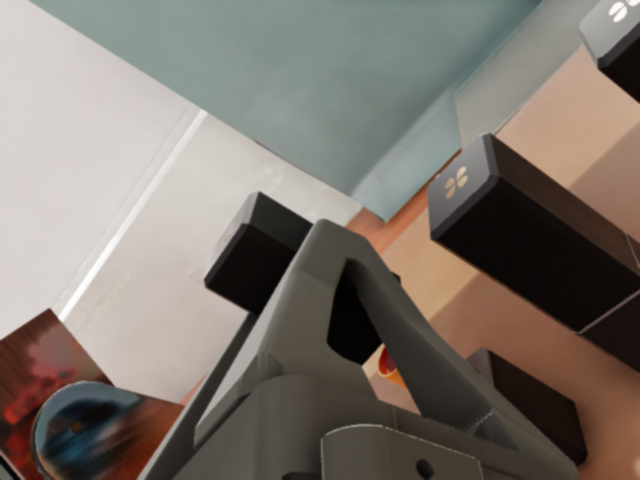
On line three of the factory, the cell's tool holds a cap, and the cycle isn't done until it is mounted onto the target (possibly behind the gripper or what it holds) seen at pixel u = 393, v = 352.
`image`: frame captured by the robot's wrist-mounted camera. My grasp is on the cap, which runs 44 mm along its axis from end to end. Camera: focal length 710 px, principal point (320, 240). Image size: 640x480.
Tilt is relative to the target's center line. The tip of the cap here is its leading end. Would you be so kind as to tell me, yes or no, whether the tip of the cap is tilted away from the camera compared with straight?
No
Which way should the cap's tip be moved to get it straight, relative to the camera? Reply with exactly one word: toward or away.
away
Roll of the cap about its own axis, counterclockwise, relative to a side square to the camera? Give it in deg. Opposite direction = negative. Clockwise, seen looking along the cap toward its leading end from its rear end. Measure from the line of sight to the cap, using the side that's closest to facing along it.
-30
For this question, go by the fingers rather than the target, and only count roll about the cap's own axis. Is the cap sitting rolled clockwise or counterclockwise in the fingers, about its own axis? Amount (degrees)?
Counterclockwise, 8 deg
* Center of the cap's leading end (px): (377, 323)
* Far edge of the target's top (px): (383, 346)
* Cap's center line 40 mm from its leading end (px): (241, 243)
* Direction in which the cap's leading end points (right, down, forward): [0.83, 0.50, 0.23]
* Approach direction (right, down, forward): [0.81, 0.50, 0.31]
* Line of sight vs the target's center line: 62 deg
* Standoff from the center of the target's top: 8 mm
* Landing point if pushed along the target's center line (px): (401, 337)
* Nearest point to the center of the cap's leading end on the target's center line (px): (368, 338)
